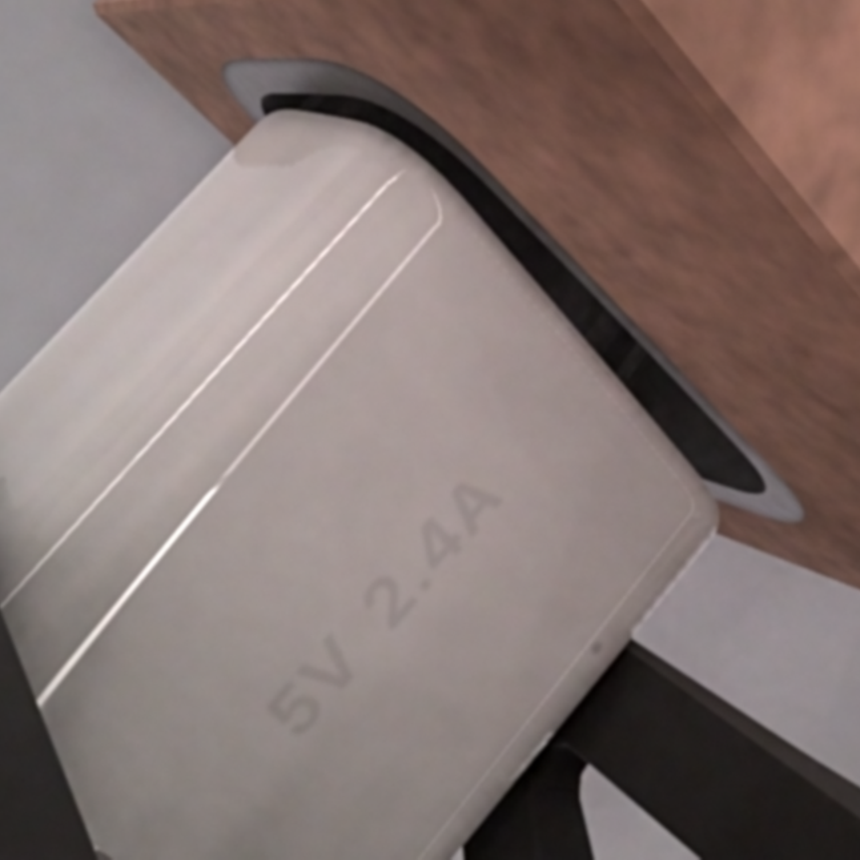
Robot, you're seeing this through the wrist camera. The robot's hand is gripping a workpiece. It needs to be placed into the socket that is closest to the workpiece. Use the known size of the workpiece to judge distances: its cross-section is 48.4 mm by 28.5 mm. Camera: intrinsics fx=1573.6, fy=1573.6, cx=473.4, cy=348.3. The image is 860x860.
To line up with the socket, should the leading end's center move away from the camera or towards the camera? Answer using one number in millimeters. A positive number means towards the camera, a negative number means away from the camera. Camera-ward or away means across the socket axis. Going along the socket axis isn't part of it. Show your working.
Leading end at (507, 314), socket at (514, 301)
Gap along the axis ≈ 2.0 mm
Pushed straight in, it lands at (521, 295)
Its miss has a component of 8.9 px towards the camera
Scale that way ≈ 3.05 px/mm
Offset = 8.9 / 3.05 = 2.9 mm
Answer: -2.9
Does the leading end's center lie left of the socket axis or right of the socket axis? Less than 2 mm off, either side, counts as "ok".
ok
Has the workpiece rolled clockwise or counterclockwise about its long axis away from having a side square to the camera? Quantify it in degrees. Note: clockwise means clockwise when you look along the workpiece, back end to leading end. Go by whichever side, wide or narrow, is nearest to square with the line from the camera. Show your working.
Across its leading end, its midline runs from (321, 103) to (661, 490)
Square to the camera, that would run from (287, 121) to (726, 507)
So it's rolled about 30° clockwise
Answer: clockwise, 30 degrees
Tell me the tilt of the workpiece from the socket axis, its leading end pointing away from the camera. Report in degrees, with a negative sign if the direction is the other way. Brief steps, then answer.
If it were straight, the workpiece would be seen about 76° from end-on
It's seen about 77° from end-on
Its back end leans 77 - 76 = 1° away from the camera, so its leading end points towards the camera
Answer: -1
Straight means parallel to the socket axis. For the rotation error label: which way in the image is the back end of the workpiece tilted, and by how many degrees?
Left, 4°
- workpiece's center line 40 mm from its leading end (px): (173, 694)
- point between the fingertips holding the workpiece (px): (214, 555)
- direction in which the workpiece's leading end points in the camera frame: [0.65, -0.74, 0.20]
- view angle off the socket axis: 75 degrees
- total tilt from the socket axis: 5 degrees
